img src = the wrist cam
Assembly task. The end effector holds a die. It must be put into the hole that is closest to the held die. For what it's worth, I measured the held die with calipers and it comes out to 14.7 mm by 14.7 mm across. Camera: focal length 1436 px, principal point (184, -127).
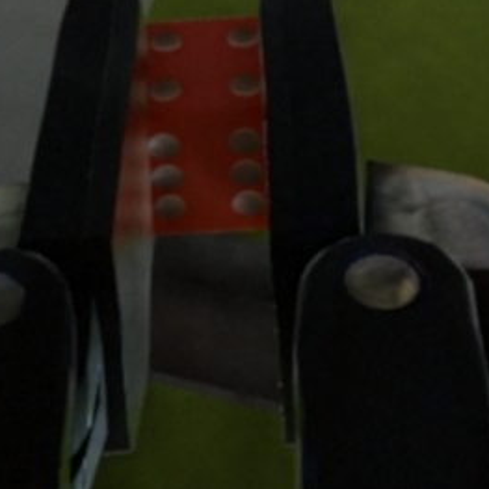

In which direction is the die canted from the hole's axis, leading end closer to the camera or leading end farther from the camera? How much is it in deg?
closer, 6 degrees

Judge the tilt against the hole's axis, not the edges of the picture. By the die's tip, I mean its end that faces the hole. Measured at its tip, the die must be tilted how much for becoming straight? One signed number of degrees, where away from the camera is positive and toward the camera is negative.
+6°

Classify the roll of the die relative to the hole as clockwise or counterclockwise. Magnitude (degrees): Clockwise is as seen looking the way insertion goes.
counterclockwise, 9 degrees

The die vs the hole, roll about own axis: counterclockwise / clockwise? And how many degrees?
counterclockwise, 9 degrees

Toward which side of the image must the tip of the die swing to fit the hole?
Left

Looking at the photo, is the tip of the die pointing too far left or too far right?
It's pointing too far right.

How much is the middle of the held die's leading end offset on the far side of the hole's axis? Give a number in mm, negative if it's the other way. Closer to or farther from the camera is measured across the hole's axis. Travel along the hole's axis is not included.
2.9

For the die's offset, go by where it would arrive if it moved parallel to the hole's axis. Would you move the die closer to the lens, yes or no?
Yes

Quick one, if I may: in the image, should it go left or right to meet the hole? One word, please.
right

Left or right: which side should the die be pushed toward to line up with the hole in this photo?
right
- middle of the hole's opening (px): (225, 311)
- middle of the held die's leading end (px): (210, 182)
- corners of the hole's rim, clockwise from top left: (158, 223), (316, 263), (298, 407), (126, 364)
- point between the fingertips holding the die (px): (205, 66)
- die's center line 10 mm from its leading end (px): (204, 101)
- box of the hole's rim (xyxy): [126, 223, 316, 407]
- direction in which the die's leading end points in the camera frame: [0.07, 0.86, 0.50]
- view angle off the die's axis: 48 degrees
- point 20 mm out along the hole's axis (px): (264, 190)
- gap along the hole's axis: 15.2 mm
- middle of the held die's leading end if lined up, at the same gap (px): (254, 221)
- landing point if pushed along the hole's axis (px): (184, 272)
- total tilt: 17 degrees
